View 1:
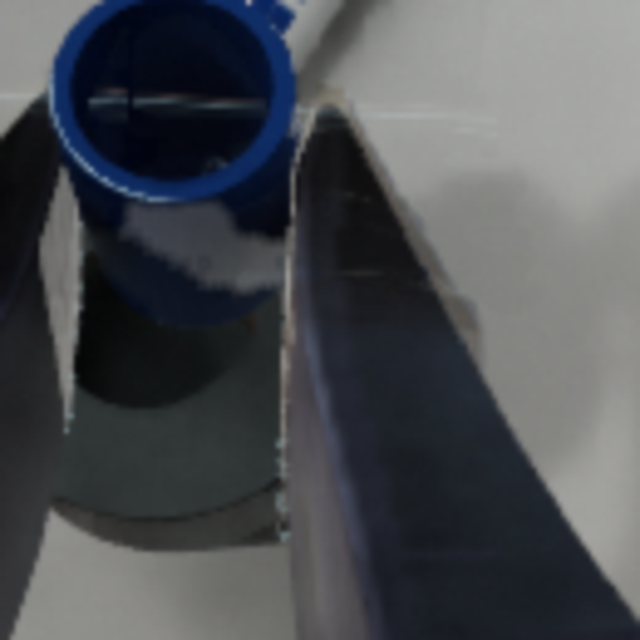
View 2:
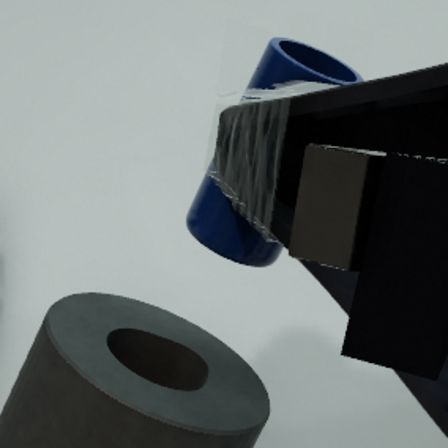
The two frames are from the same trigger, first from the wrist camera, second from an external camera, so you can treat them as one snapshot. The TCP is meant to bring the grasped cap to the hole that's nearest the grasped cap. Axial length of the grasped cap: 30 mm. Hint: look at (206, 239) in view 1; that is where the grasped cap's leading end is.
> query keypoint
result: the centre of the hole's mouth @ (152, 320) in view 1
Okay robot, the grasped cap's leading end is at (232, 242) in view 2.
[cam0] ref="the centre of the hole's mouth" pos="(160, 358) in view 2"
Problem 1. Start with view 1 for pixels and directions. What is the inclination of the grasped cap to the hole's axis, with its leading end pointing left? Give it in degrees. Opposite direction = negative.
0
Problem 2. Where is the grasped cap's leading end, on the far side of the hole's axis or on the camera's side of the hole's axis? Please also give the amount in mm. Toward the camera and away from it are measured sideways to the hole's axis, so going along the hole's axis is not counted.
0.3 mm to the far side
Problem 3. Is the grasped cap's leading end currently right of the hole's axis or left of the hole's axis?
Right
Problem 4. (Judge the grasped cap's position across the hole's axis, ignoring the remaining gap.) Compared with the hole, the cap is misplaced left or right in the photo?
Right
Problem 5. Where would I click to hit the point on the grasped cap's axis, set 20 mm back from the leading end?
(193, 148)
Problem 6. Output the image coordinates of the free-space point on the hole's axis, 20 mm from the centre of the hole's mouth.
(133, 256)
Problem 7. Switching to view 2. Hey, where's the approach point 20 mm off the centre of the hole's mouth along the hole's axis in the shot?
(215, 246)
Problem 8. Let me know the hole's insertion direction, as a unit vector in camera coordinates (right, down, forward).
[-0.40, 0.84, 0.36]
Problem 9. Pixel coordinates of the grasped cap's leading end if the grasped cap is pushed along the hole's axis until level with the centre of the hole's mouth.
(178, 351)
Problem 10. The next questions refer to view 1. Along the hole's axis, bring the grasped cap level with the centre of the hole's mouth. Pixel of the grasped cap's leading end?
(215, 305)
